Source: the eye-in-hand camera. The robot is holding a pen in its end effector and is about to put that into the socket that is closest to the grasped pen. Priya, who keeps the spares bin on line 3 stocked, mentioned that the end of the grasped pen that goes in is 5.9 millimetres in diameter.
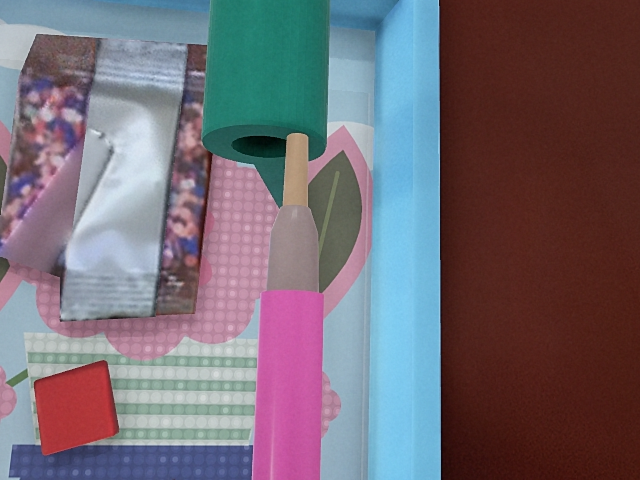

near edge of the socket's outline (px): (264, 135)
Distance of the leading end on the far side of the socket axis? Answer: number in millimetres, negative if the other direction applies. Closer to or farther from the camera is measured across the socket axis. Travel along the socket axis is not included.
-10.1
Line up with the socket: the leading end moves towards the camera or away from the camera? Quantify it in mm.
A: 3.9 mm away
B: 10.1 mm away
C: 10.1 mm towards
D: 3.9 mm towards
B
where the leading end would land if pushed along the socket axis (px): (298, 122)
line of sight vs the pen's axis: 66°
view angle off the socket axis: 71°
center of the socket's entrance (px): (264, 147)
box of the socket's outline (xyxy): [230, 135, 297, 157]
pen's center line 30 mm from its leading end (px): (288, 395)
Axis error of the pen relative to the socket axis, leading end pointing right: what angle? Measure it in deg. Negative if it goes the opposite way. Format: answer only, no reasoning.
0
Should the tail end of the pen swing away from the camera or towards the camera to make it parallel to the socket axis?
away
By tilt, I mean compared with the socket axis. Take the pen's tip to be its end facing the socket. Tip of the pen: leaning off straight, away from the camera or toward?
Away
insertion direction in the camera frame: [0.03, -0.99, 0.16]
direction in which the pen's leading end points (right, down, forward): [0.02, -0.98, 0.22]
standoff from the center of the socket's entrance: 2.0 mm
